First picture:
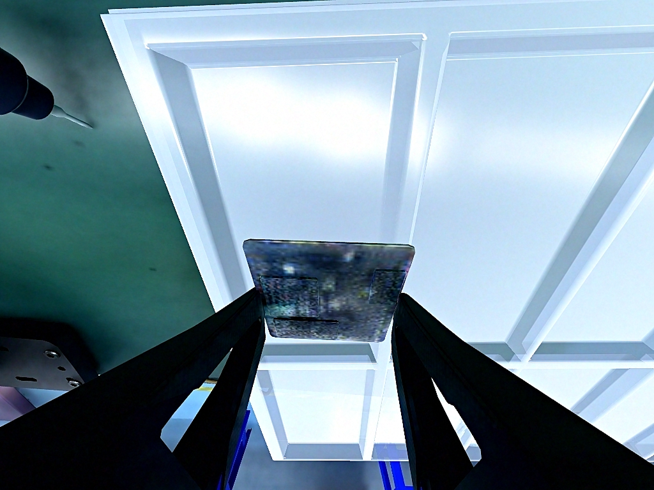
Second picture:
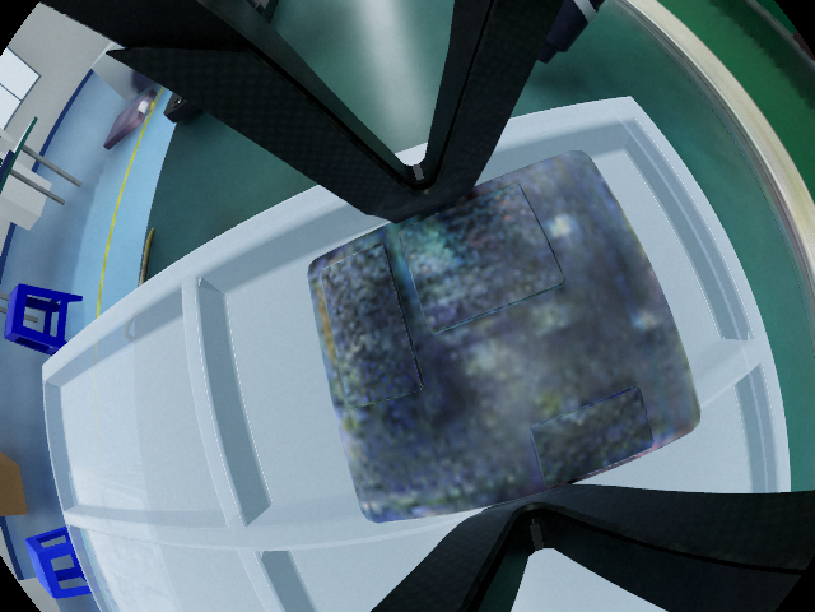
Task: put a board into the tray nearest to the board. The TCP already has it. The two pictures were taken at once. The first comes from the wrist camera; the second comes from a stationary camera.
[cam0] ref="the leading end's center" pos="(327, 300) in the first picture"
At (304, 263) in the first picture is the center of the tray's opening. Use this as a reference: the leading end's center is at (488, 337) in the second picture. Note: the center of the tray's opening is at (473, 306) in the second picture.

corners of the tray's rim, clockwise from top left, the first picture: (147, 47), (424, 37), (377, 363), (251, 364)
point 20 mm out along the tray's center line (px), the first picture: (300, 290)
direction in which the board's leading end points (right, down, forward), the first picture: [0.04, -0.66, 0.75]
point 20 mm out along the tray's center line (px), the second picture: (475, 281)
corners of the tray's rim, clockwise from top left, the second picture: (194, 276), (635, 117), (755, 339), (244, 529)
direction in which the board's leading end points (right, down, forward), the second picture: [0.35, 0.21, 0.91]
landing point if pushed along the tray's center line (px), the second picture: (482, 351)
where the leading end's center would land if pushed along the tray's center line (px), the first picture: (327, 266)
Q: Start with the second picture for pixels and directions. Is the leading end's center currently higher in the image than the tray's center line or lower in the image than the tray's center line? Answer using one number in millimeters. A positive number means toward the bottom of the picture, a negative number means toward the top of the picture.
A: 11.6
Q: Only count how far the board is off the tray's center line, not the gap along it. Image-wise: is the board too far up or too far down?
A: Too far down
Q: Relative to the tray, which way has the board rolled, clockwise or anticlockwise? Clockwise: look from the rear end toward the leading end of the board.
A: clockwise
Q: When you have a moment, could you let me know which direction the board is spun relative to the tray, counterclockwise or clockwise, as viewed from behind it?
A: Clockwise
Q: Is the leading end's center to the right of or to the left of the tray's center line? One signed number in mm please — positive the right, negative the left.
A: 1.7
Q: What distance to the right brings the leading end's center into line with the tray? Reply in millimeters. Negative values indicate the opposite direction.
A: -1.7
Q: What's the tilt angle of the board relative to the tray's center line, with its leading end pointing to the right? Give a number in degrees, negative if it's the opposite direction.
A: 10
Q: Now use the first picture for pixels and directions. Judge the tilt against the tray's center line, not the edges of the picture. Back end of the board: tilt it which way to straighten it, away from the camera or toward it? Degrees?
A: Toward the camera, 10°
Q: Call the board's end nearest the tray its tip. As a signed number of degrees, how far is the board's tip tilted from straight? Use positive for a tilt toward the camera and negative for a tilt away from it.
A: +10°
